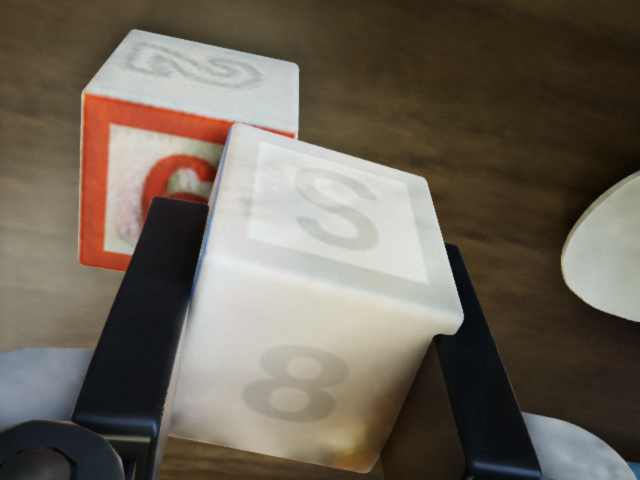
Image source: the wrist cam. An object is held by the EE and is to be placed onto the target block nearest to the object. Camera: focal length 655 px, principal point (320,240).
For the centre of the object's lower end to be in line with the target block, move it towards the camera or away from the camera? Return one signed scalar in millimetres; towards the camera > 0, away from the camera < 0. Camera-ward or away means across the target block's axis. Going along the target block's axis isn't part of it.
+1.0
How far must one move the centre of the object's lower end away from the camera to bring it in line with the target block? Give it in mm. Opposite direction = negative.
-1.0
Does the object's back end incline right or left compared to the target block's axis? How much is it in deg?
0°
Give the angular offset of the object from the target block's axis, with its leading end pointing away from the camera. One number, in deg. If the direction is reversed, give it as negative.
-1
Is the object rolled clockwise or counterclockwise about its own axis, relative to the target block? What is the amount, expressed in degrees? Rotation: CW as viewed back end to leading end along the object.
6° clockwise
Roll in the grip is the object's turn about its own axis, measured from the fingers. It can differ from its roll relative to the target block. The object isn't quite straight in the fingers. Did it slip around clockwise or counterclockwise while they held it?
It slipped around clockwise, 6 degrees.
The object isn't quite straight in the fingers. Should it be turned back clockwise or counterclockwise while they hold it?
It should be turned back counterclockwise, 6 degrees.
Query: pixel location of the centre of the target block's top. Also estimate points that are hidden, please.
(181,203)
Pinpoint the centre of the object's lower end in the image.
(301,230)
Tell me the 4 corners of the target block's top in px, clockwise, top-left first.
(79,88), (300,130), (263,297), (74,268)
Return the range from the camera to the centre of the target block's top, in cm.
9.9 cm
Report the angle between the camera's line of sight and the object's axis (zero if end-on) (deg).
34
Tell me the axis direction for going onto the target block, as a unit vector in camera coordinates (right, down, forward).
[-0.03, -0.55, 0.83]
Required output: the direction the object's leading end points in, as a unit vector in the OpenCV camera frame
[-0.02, -0.57, 0.82]
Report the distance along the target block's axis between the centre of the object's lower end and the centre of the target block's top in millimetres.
1.5 mm
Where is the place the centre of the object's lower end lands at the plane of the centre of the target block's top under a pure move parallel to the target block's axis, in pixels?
(301,224)
